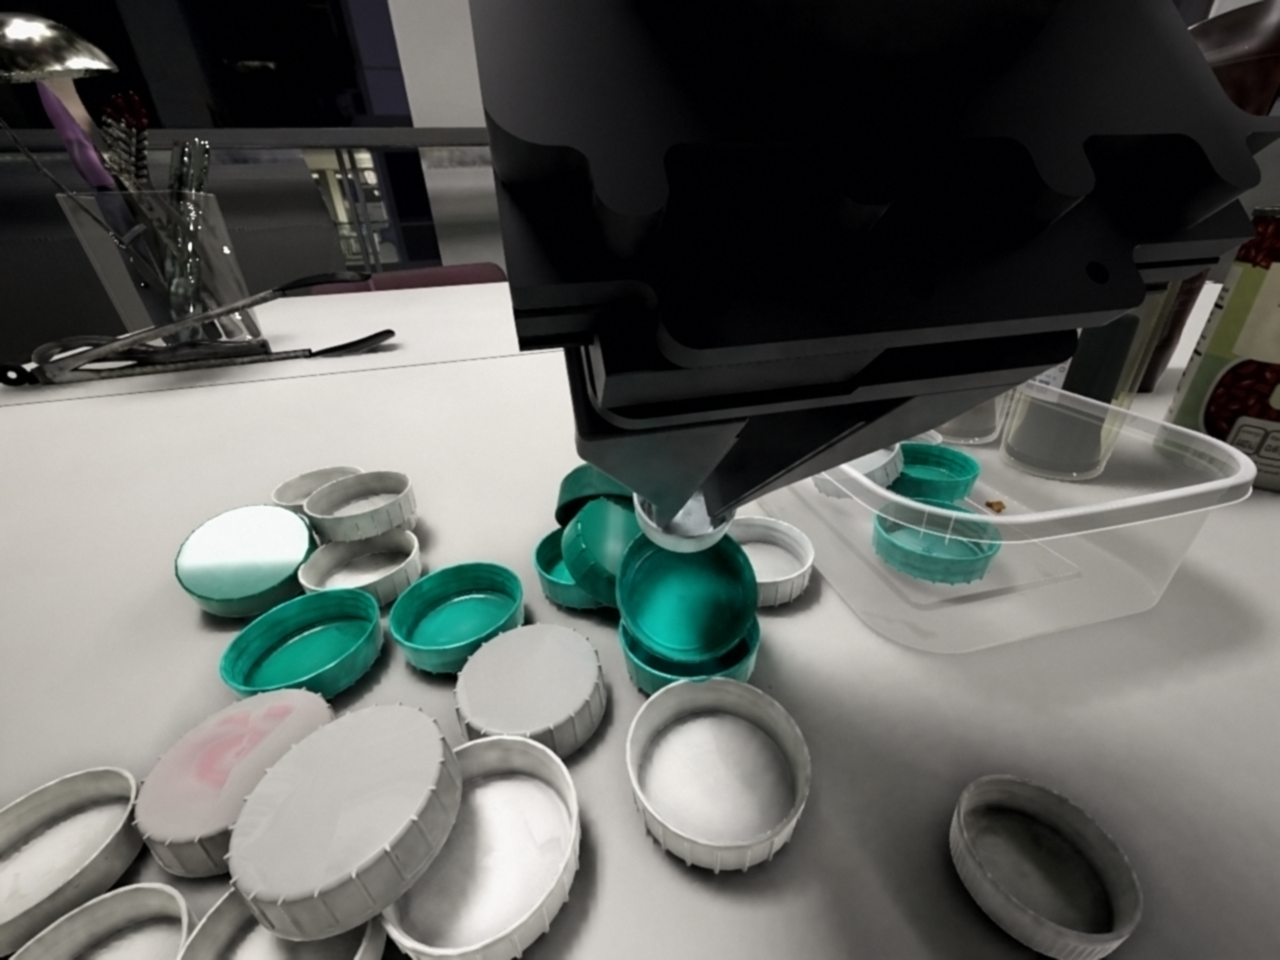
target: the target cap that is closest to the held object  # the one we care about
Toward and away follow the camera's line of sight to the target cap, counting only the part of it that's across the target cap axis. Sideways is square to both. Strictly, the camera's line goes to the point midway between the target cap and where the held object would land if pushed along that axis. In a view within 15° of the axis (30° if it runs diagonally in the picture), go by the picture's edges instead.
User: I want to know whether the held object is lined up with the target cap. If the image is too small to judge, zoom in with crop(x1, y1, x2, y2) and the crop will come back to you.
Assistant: crop(450, 280, 870, 700)
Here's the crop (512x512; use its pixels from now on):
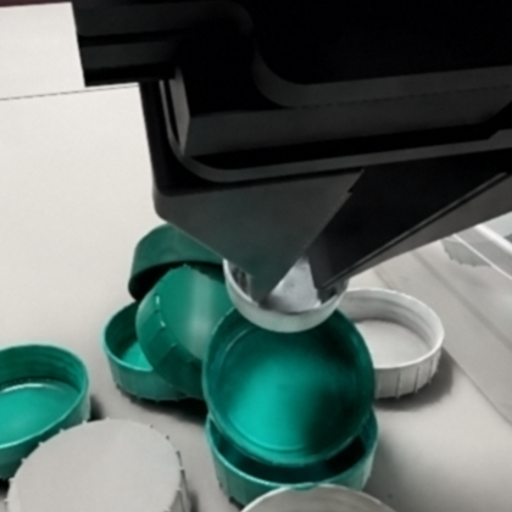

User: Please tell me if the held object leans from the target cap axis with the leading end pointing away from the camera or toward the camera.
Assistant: toward

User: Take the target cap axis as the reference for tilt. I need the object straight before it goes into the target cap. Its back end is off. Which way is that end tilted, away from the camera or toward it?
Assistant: Away from the camera.

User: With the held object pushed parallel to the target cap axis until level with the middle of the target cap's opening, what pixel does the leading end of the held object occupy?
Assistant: (276, 301)

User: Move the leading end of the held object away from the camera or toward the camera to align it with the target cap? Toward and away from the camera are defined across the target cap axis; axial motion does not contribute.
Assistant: toward

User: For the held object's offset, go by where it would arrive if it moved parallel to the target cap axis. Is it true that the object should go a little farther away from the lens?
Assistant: No

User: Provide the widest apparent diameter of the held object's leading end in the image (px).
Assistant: 114 px

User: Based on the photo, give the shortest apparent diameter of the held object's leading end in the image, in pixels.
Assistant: 94 px

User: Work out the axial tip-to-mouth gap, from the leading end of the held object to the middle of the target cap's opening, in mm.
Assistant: 10.7 mm

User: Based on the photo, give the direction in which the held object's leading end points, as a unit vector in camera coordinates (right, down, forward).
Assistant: [-0.03, 0.60, 0.80]

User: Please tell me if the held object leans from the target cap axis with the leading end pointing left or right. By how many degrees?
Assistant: right, 7°

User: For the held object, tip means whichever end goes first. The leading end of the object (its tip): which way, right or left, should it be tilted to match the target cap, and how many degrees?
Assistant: Left, 7°

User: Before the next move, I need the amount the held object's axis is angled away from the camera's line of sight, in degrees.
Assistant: 34°

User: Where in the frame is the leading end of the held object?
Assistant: (283, 284)

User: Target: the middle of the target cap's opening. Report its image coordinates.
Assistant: (289, 372)

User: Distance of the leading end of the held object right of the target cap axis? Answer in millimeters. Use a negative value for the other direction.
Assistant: -9.9

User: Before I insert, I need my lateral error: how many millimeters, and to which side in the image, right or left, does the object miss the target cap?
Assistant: 9.9 mm, left
